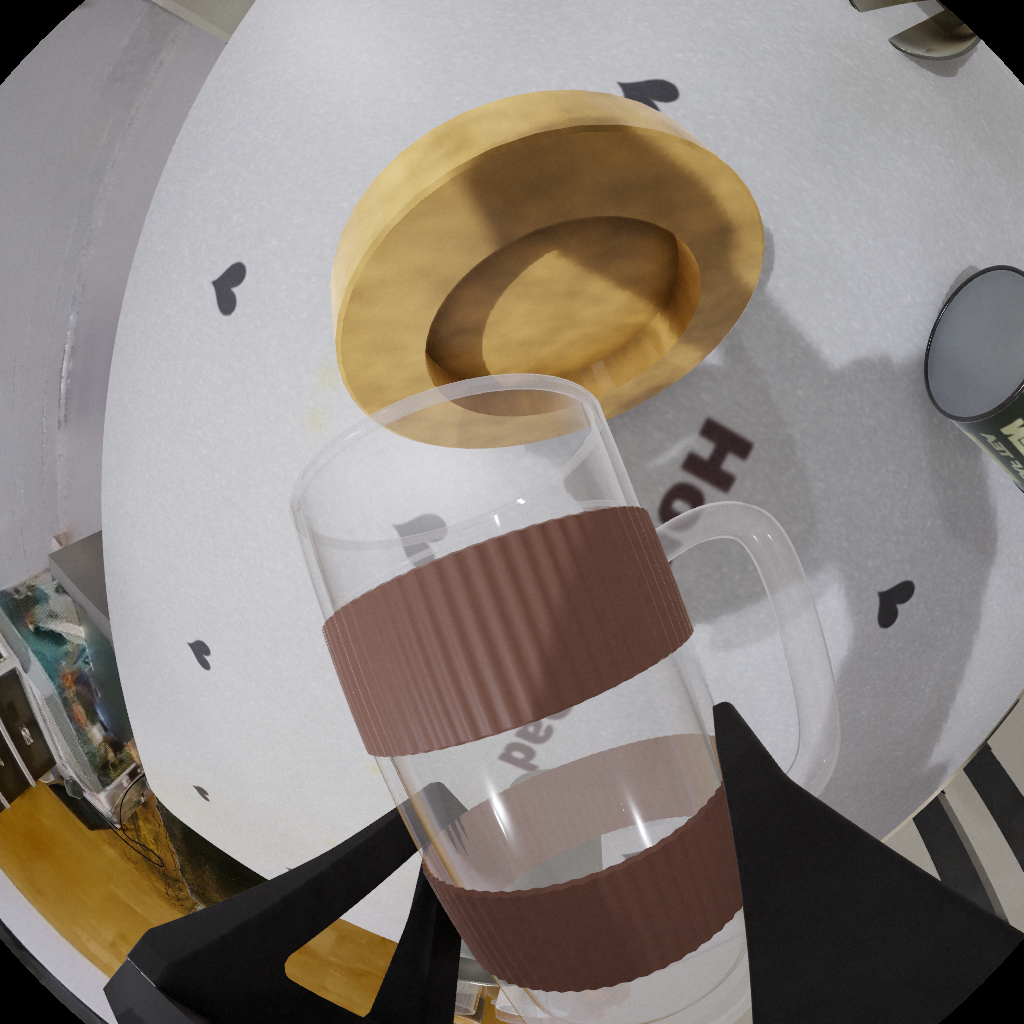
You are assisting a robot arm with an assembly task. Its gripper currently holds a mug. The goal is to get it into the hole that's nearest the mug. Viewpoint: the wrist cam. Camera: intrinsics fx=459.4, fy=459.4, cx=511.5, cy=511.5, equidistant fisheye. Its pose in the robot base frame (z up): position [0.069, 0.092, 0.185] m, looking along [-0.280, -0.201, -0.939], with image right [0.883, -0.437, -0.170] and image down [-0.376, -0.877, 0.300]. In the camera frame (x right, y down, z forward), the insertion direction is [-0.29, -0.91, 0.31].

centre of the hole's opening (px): (571, 335)
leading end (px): (450, 476)
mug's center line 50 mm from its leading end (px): (532, 695)
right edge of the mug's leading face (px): (600, 413)
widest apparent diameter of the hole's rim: 289 px
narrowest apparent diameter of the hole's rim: 177 px
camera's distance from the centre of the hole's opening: 11.7 cm
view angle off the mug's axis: 67°
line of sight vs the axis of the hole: 54°
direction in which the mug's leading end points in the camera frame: [-0.35, -0.89, 0.28]
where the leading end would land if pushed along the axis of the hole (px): (425, 382)
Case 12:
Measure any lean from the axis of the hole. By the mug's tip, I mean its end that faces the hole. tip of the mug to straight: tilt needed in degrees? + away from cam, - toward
+2°
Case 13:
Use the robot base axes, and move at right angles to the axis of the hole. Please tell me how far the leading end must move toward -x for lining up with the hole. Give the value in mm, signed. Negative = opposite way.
-37
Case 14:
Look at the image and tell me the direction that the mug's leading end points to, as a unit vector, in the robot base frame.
[-0.06, 0.88, -0.47]
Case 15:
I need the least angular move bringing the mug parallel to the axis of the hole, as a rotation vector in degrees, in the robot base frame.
[-3, -2, -3]
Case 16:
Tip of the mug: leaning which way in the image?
Left
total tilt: 4°
